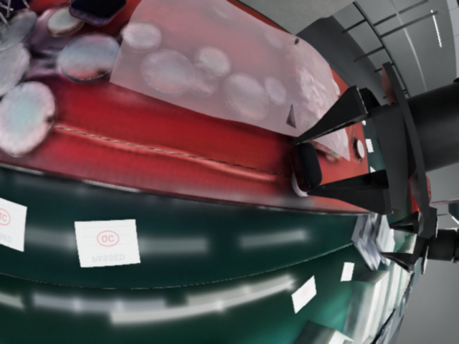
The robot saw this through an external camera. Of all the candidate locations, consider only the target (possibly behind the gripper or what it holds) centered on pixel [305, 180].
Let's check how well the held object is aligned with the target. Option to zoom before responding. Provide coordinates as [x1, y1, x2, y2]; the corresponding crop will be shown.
[250, 120, 360, 230]
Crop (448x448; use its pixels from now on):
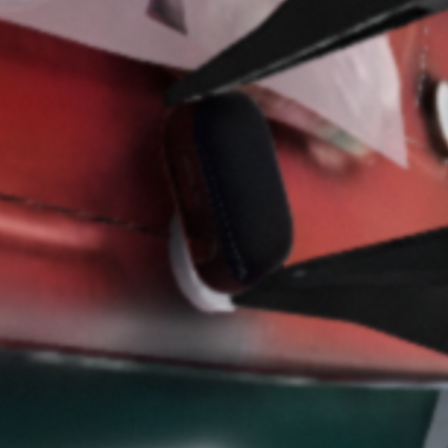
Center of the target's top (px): [225, 247]
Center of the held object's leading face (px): [209, 193]
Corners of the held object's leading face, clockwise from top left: [145, 120], [219, 101], [261, 255], [194, 299]
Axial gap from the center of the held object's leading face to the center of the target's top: 4 mm
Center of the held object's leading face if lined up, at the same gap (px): [238, 245]

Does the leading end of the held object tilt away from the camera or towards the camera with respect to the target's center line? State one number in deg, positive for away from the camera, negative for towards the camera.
-7

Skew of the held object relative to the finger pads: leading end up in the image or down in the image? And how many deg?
Up, 1°

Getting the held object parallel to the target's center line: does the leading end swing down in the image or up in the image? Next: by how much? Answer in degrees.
Up, 1°

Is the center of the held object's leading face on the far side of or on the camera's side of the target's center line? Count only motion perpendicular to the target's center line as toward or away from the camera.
Camera's side

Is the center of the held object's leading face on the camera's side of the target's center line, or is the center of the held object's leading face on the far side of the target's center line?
Camera's side

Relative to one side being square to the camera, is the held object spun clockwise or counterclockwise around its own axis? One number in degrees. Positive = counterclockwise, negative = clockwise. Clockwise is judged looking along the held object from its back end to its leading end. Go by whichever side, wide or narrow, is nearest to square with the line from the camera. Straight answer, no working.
5

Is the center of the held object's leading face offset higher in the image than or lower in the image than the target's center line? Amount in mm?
Higher, 13 mm

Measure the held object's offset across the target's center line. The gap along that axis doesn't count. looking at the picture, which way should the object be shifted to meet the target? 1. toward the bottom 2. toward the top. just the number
1
